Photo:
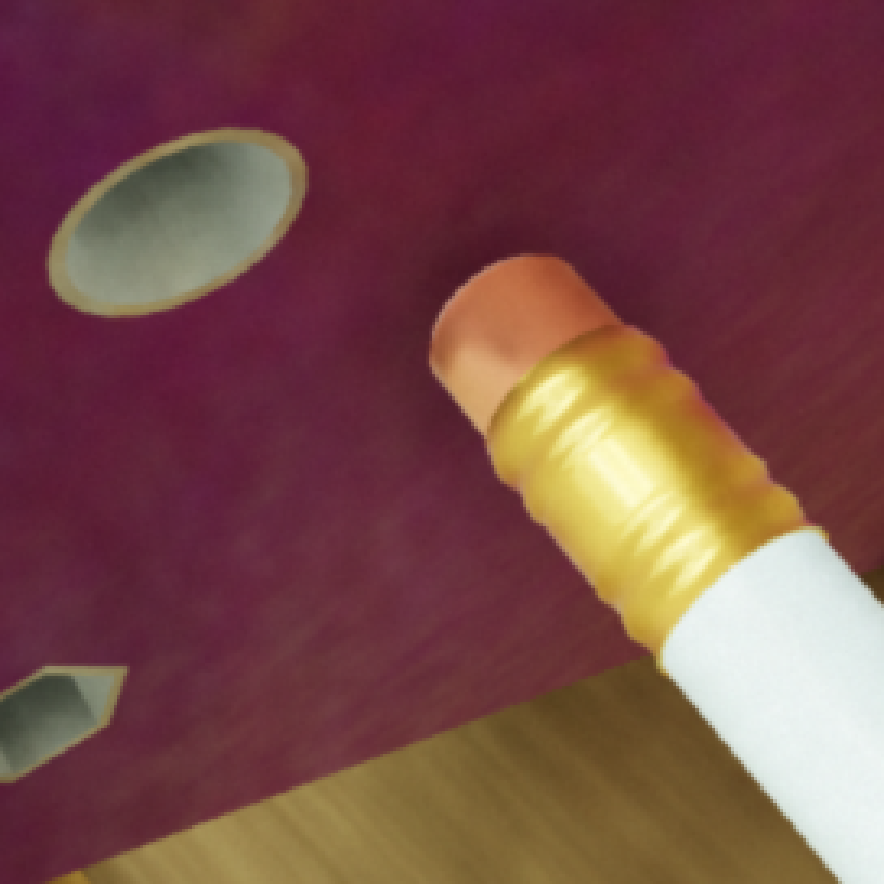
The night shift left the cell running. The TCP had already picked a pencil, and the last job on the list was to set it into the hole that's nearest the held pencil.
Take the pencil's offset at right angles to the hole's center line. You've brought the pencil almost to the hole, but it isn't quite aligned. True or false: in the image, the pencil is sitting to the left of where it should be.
False
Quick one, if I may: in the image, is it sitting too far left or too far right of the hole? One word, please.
right
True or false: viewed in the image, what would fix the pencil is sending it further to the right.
False
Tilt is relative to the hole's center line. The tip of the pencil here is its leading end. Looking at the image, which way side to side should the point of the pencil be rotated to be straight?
Right
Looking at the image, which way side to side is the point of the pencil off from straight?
Left
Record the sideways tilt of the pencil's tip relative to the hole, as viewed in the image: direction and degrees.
Left, 6°
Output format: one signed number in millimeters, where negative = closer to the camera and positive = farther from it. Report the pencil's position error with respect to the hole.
6.1
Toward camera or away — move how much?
6.1 mm toward the camera.
